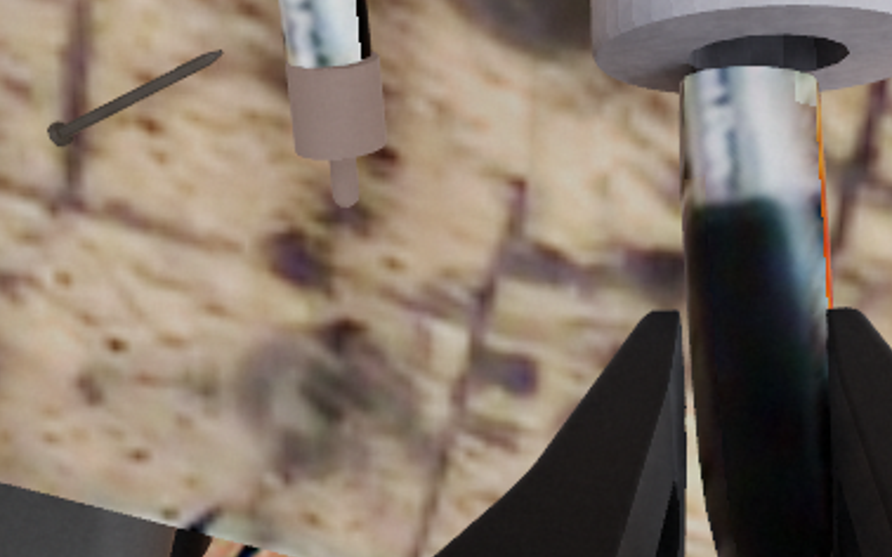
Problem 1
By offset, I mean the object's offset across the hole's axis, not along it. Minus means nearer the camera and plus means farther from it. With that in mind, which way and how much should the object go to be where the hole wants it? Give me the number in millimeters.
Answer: -5 mm
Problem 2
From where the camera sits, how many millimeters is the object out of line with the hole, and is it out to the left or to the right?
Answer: 2 mm, to the left
